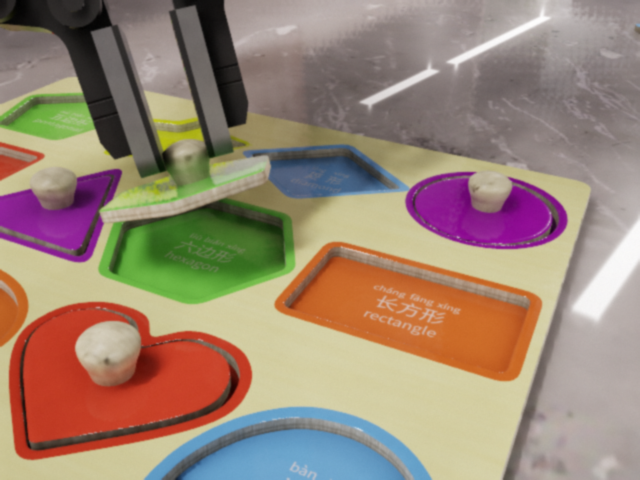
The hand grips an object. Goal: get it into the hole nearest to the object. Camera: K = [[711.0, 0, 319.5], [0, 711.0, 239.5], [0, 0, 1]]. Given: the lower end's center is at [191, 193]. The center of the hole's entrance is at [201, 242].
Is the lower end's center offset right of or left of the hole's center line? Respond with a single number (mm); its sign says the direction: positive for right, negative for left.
-1.6
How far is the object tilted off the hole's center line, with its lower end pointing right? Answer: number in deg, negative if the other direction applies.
12
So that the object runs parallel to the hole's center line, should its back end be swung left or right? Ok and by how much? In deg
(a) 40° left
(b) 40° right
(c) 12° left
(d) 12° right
d
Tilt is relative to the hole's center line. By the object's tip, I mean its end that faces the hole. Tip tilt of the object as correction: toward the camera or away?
As correction, the tip should be tilted 18° away from the camera.
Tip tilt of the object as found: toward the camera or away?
As found, the tip is tilted 18° toward the camera.
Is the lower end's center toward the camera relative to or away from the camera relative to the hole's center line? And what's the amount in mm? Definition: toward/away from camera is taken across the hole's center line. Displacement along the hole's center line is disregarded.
Away, 3.3 mm
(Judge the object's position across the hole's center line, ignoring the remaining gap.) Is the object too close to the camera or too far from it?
Too far
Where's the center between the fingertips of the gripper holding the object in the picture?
[180, 135]
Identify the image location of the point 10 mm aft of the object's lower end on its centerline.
[180, 158]
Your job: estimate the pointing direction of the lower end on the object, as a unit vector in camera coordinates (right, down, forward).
[0.24, 0.93, 0.27]
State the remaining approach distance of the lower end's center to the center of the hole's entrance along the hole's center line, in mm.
13.8 mm
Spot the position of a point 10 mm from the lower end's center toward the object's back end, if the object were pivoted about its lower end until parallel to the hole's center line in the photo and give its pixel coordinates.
[189, 160]
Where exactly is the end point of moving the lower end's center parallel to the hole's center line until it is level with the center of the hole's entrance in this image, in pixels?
[194, 236]
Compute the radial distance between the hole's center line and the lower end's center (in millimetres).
3.7 mm
